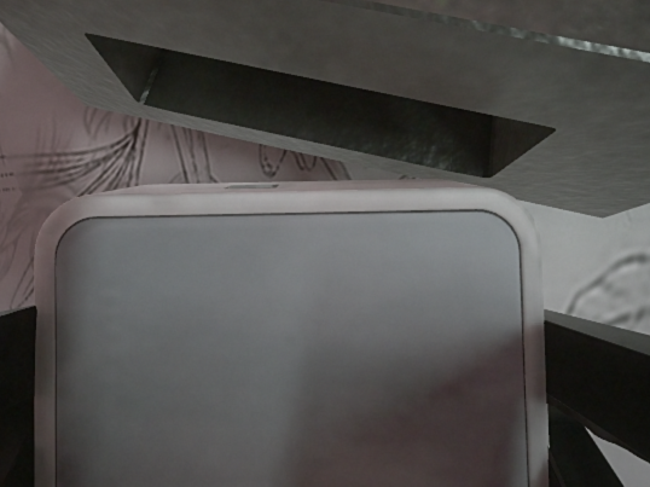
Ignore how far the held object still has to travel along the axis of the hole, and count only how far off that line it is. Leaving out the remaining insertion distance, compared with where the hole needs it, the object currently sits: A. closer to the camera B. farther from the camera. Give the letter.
B
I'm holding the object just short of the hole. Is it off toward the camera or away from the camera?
It's off away from the camera.
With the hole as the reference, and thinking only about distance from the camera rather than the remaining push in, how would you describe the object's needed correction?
Closer to the camera
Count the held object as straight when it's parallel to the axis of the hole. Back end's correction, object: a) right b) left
b
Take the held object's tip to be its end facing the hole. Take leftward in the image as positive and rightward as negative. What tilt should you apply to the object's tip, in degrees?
-15°
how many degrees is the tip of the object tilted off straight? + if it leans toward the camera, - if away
+20°
